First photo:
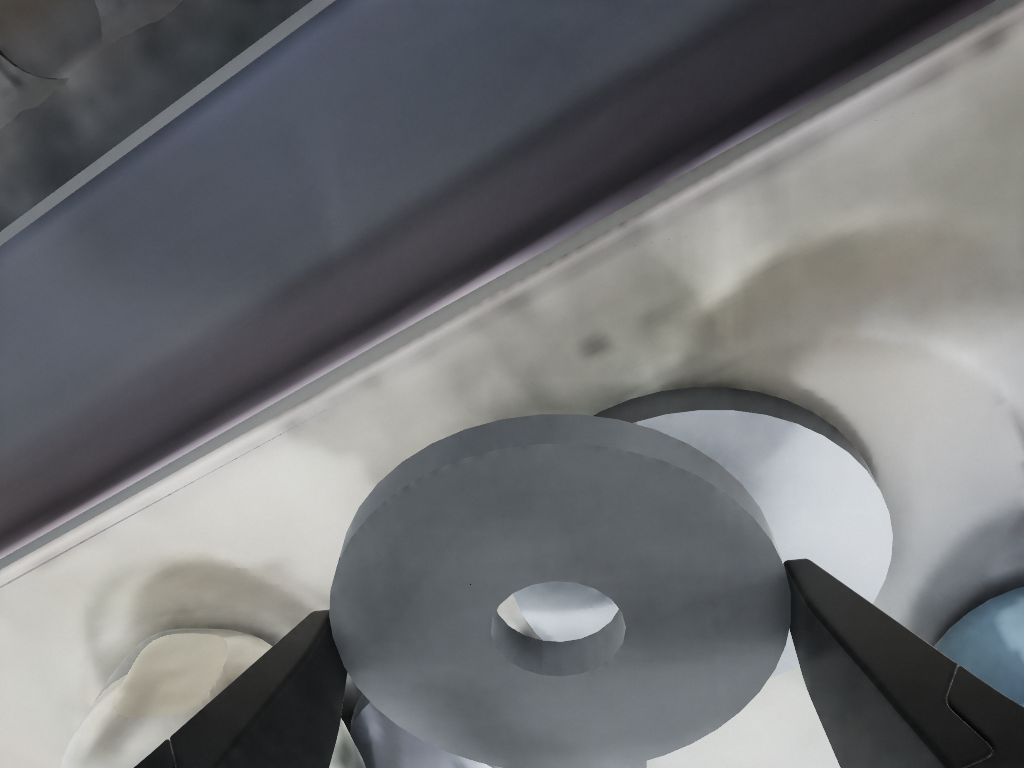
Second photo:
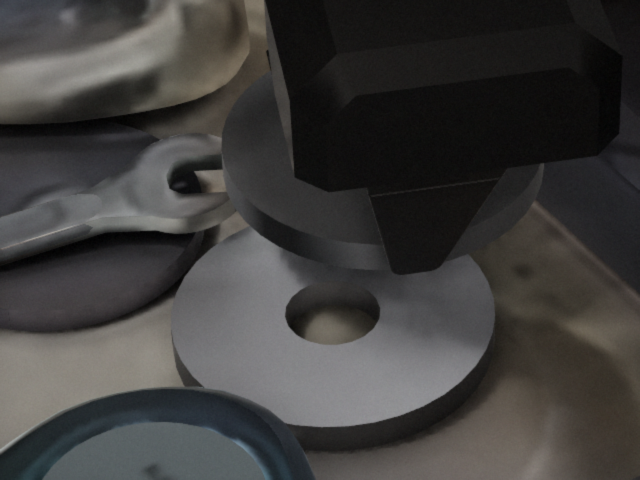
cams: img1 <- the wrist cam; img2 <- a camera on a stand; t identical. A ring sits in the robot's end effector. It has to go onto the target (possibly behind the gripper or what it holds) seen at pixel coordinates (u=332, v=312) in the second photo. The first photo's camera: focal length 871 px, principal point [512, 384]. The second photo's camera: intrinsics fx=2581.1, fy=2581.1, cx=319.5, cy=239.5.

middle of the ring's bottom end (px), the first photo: [557, 596]
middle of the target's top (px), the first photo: [696, 567]
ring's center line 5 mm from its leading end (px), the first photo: [557, 618]
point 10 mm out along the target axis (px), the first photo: [704, 605]
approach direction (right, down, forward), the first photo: [0.04, -0.53, 0.85]
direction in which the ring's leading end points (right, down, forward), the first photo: [0.03, -0.52, 0.85]
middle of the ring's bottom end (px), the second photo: [383, 163]
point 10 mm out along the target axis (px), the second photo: [330, 279]
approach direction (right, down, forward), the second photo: [0.04, 0.76, 0.65]
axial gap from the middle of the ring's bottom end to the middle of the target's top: 21.0 mm
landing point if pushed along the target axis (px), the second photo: [384, 232]
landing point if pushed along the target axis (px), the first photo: [556, 515]
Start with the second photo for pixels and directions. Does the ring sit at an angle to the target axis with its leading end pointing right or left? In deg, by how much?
1° left
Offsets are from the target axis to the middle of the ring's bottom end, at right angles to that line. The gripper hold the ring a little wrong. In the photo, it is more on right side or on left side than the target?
Right side
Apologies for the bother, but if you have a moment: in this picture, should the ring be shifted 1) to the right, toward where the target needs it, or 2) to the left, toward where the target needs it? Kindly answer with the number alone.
2
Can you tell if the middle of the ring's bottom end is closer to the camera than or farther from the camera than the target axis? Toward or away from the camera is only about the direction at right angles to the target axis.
farther
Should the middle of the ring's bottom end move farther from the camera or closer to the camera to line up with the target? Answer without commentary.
closer
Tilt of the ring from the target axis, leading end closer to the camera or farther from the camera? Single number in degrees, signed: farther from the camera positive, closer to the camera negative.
1
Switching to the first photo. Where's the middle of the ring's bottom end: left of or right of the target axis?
left
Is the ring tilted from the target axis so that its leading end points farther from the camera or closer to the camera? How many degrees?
1° farther
